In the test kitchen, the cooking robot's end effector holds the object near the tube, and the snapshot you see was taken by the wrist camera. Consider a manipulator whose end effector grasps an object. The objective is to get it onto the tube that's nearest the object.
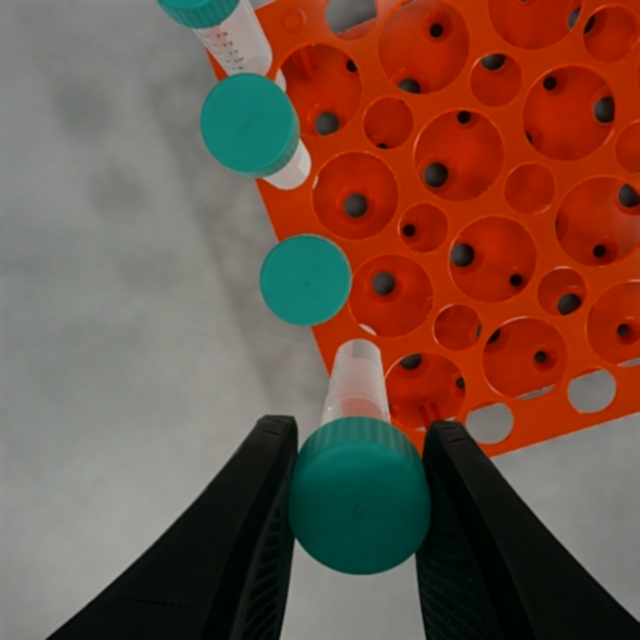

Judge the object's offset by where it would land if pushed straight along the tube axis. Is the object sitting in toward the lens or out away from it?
in
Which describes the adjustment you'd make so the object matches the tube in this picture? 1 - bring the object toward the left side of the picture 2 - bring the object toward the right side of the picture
1
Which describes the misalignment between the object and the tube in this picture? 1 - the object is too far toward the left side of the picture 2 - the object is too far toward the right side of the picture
2
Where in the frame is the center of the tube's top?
[355, 426]
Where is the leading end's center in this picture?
[358, 477]
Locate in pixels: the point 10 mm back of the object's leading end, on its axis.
[358, 509]
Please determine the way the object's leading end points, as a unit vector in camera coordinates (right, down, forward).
[0.08, -0.16, 0.98]
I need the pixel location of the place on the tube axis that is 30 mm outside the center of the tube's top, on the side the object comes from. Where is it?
[354, 486]
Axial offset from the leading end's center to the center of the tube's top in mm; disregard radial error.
38.1 mm
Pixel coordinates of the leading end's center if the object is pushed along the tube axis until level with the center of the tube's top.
[358, 403]
